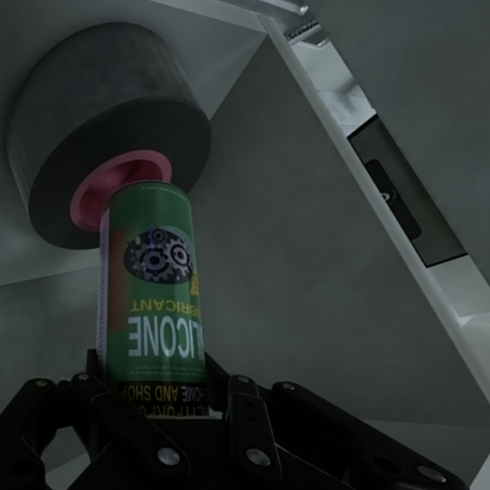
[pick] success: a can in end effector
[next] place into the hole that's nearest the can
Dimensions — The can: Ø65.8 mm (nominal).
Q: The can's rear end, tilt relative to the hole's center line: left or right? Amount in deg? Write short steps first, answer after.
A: Leading end at (144, 214)
50 mm back along its center line: (146, 274)
If it were straight, that would be at (170, 273)
The difference has a component of 22.4 px left
At about 1.46 px/mm, that's 22.4 / 1.46 = 15.3 mm
Its rear end leans asin(15.3 / 50) = 18° that way, so its leading end points right
Final answer: left, 18°
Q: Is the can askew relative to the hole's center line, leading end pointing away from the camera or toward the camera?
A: away
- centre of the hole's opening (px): (120, 198)
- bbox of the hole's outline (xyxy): [78, 159, 163, 227]
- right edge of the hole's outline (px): (162, 174)
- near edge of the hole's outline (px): (106, 170)
